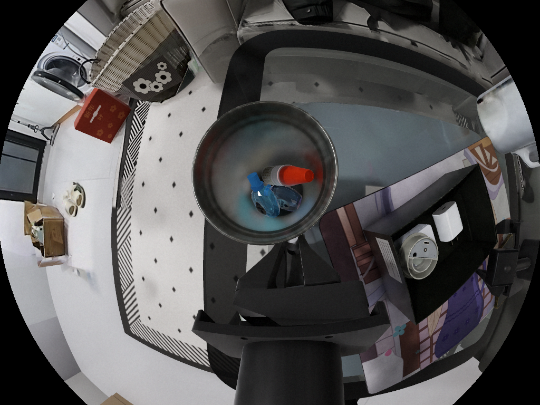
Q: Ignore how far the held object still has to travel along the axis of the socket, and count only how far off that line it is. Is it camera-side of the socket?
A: Yes.
